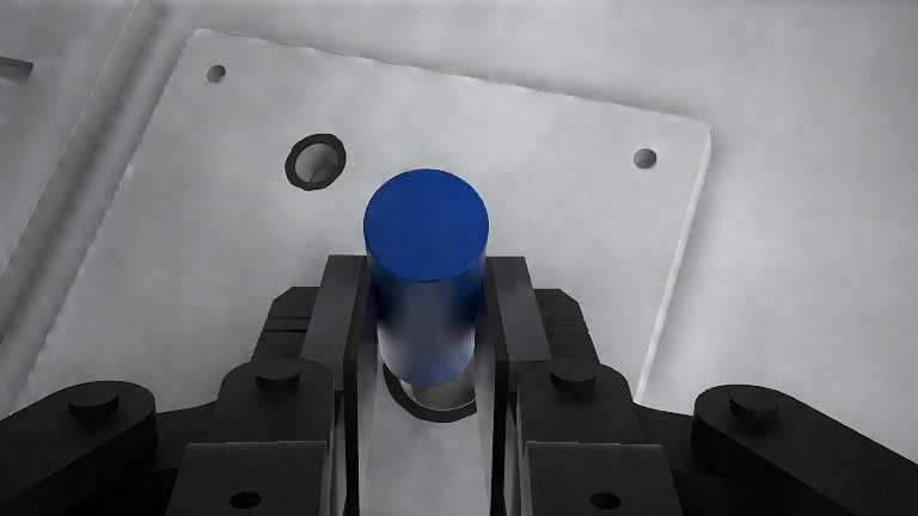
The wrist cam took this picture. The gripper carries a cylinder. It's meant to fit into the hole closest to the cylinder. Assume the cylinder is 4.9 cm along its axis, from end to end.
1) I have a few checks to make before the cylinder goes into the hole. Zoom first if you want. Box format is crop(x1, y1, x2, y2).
crop(250, 126, 640, 516)
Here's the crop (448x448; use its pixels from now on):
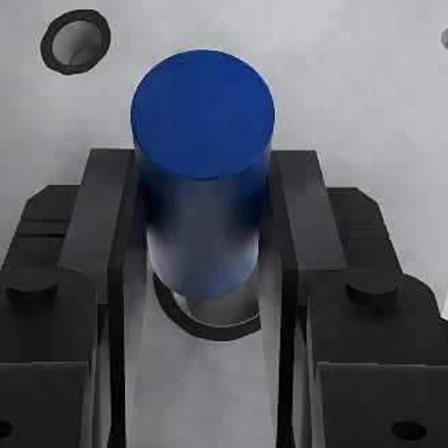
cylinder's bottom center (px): (203, 248)
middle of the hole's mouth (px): (225, 271)
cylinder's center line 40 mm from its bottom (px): (202, 144)
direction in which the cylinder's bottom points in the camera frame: [-0.03, 0.38, 0.93]
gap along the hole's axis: 5.6 mm
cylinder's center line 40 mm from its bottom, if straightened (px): (123, 140)
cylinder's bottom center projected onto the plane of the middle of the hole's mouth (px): (212, 260)
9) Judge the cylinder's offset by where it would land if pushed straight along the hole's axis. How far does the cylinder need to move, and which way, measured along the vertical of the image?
1.9 mm toward the bottom
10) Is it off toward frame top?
Yes
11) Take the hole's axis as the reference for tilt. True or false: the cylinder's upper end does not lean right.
false
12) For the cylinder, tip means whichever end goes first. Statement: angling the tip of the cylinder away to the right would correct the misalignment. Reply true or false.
true
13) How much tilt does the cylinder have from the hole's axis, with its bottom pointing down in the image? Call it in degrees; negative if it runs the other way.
-1
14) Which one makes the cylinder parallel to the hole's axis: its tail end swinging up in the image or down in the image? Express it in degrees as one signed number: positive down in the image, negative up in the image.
-1
